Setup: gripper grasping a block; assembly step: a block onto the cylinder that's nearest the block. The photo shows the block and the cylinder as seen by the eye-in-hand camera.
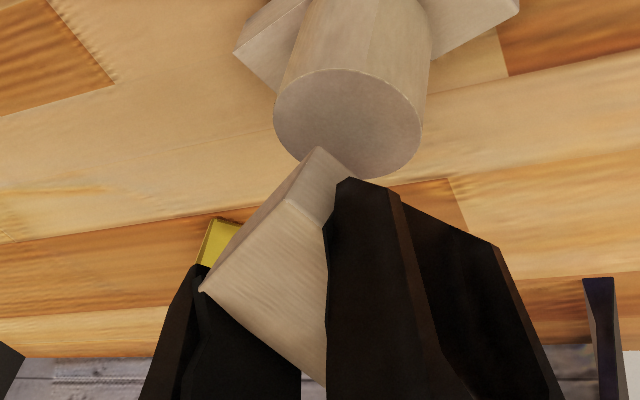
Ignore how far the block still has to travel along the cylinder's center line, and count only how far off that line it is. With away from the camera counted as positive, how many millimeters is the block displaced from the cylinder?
2 mm
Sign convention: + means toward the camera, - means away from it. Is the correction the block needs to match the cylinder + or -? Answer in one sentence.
The correction is +.
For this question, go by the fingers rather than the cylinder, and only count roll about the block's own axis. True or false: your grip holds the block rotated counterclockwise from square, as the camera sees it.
True
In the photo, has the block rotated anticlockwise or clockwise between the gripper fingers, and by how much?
It has rotated 10° anticlockwise between the fingers.
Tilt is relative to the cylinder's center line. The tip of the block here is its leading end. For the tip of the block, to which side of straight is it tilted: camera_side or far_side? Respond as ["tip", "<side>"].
["tip", "far_side"]
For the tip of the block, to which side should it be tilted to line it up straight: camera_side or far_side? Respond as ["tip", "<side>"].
["tip", "camera_side"]
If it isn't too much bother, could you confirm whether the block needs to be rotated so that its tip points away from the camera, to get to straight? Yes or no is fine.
No
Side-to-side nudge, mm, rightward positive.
-4 mm
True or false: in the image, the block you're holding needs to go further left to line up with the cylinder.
True
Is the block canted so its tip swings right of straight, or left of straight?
Right
